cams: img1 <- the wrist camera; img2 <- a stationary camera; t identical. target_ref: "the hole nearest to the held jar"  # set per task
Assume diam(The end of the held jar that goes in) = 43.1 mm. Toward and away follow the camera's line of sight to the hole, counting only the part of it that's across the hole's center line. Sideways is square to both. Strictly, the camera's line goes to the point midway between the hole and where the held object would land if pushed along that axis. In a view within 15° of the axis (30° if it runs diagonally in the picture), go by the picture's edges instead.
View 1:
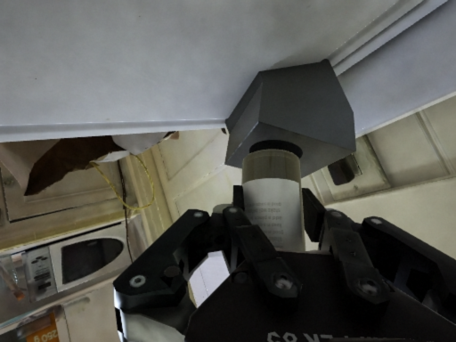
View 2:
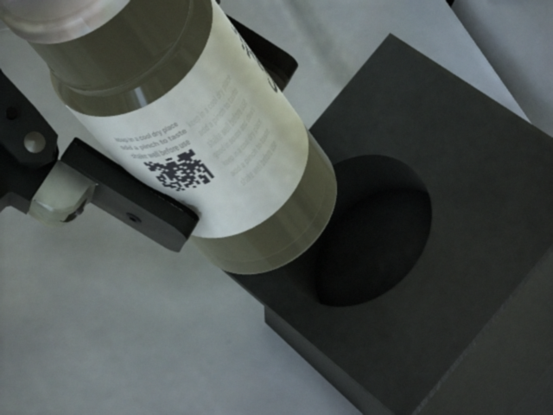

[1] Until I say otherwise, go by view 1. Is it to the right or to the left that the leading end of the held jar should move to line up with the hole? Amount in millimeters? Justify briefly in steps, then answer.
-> Leading end at (270, 160), hole at (275, 153)
Gap along the axis ≈ 16.1 mm
Pushed straight in, it lands at (271, 142)
Its miss has a component of 4.2 px to the left
Scale that way ≈ 1.22 px/mm
Offset = 4.2 / 1.22 = 3.4 mm
Answer: Right, 3.4 mm

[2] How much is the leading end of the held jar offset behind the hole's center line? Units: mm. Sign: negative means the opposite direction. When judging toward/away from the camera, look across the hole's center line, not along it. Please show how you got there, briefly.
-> View 1: leading end at (270, 160), hole at (275, 153)
View 2: leading end at (266, 208), hole at (354, 229)
Let g be the gap along the axis, d the offset away from view 1's camera, and s the offset to the right in view 1
s ≈ -3.5 mm
In view 1 it looks 5.6 mm out along the axis: 0.89 g + 0.46 d = 5.6
In view 2 it looks 21.2 mm out along the axis: 0.6 g - 0.69 d + 0.41 s = 21.2
Solving: g = 16.0 mm, d = -18.9 mm
Answer: -18.9

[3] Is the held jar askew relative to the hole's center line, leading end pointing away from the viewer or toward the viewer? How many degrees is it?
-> Toward, 2 degrees
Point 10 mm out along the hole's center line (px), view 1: (274, 163)
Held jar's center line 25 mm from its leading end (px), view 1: (270, 191)
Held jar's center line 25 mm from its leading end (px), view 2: (227, 159)
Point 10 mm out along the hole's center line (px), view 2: (338, 213)
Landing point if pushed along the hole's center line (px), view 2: (293, 232)
